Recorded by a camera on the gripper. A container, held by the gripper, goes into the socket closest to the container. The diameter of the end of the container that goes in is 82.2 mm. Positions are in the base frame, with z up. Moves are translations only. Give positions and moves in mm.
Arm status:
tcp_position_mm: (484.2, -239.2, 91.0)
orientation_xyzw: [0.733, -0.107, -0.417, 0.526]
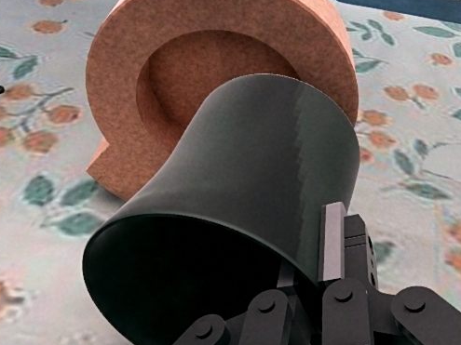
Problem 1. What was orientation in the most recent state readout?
[0.733, -0.107, -0.417, 0.526]

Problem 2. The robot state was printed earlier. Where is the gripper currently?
(484.2, -239.2, 91.0)
